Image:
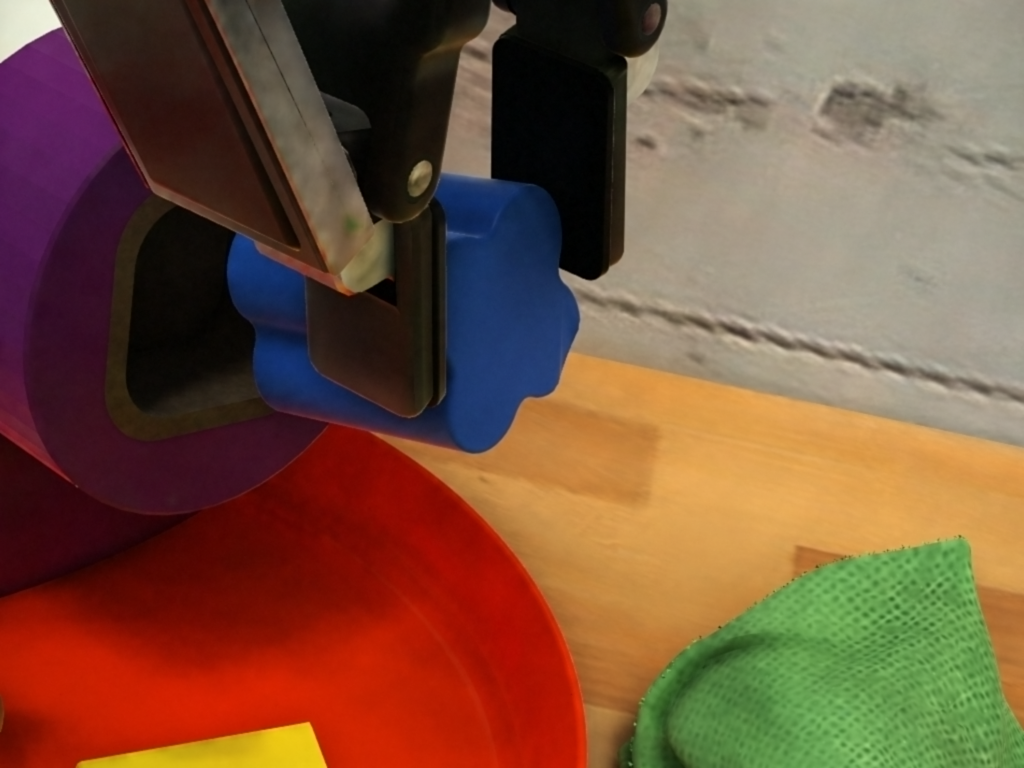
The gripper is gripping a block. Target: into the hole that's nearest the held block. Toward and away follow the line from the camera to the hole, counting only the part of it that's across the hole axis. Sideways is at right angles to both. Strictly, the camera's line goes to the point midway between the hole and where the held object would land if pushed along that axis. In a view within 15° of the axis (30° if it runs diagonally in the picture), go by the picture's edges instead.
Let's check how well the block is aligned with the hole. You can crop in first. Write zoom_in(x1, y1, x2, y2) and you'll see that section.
zoom_in(0, 0, 540, 540)
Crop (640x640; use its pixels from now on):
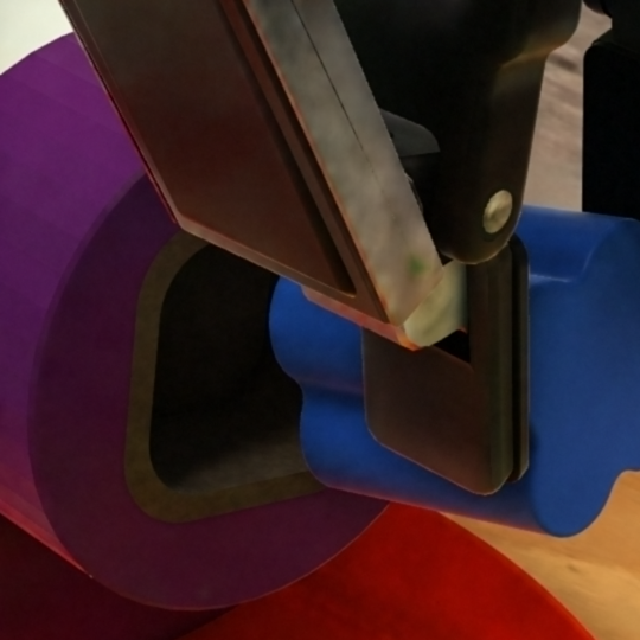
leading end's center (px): (368, 336)
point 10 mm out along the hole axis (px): (312, 384)
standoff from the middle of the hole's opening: 5.8 mm
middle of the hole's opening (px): (267, 358)
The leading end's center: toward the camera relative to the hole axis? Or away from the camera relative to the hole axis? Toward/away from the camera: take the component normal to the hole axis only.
away
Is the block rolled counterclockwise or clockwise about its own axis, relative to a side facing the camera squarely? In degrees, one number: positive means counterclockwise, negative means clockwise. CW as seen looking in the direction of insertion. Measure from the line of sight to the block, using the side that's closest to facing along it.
36
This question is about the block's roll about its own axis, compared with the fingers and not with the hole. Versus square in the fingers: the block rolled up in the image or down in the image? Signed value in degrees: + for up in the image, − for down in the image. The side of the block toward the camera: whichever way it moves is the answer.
-1
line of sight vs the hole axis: 44 degrees
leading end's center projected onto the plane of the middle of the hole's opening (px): (342, 322)
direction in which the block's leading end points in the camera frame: [-0.80, -0.16, 0.58]
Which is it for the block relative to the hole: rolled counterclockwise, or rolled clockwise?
counterclockwise
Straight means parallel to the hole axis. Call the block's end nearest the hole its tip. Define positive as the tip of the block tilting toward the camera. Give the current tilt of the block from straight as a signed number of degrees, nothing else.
3
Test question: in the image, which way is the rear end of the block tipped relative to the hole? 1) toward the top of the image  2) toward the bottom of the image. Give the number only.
1
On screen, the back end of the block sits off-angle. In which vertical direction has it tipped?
Up
